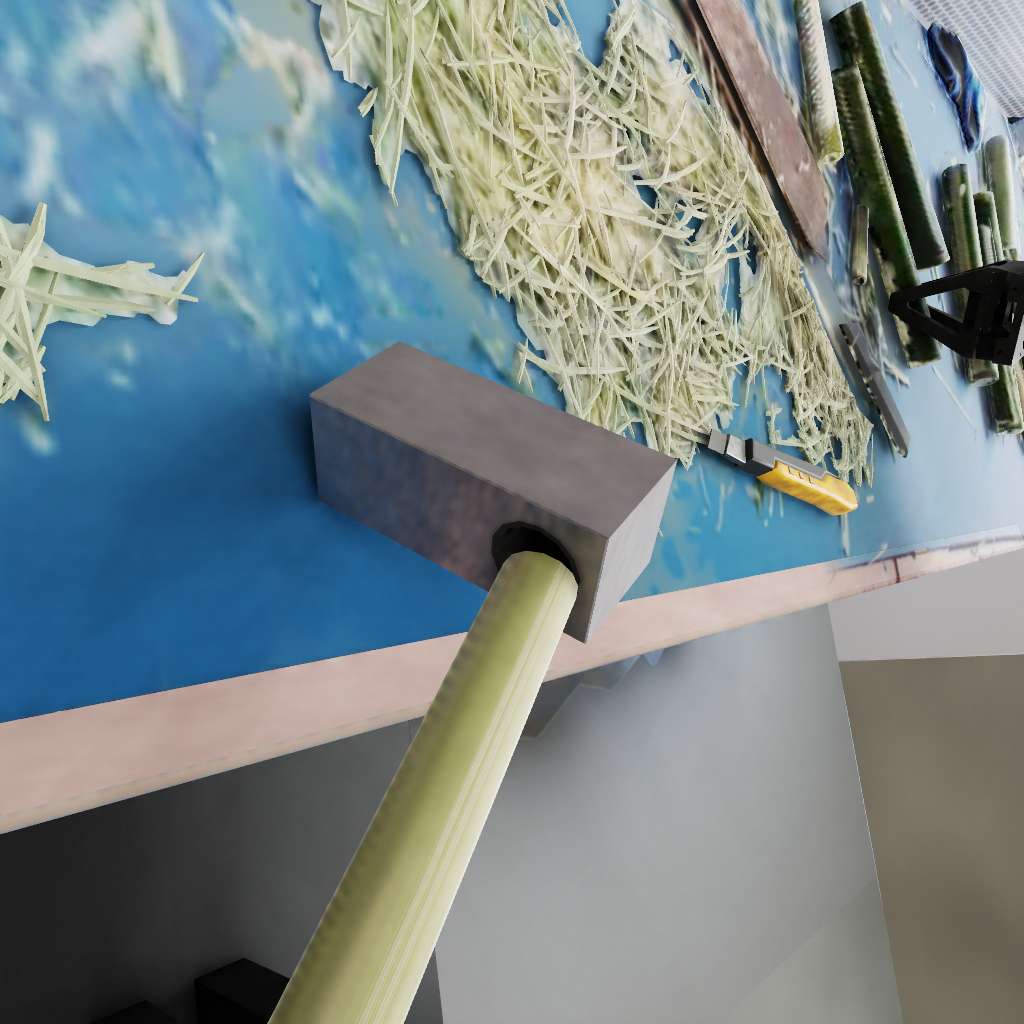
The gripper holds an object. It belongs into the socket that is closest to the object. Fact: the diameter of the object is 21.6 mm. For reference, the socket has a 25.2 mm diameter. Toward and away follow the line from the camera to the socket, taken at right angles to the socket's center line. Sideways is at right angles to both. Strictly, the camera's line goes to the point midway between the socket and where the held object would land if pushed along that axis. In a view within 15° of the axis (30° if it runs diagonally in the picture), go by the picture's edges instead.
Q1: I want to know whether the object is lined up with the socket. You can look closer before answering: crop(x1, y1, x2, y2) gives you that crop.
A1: crop(250, 420, 690, 860)
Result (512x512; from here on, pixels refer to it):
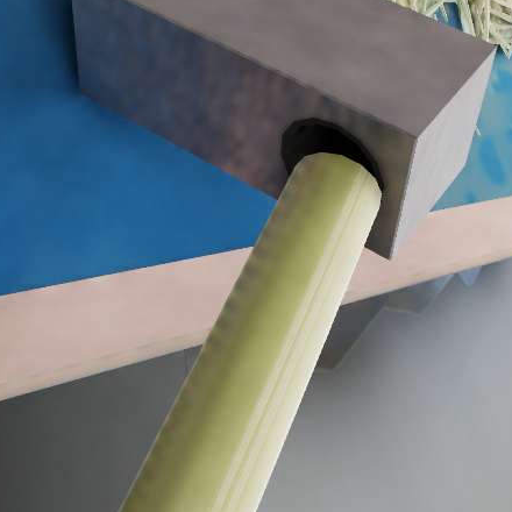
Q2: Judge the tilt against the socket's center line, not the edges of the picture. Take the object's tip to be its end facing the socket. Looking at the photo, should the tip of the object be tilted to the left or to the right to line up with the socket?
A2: To the right.
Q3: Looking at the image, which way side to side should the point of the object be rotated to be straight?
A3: Right
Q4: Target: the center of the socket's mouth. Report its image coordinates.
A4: [330, 169]
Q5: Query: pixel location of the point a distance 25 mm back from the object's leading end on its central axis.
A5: [299, 268]
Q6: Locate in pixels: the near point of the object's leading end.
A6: [358, 163]
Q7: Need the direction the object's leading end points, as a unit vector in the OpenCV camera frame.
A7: [0.34, -0.64, 0.69]
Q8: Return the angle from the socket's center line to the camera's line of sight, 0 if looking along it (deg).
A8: 50°
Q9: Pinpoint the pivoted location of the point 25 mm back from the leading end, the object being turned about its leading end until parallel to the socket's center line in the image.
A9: [276, 253]
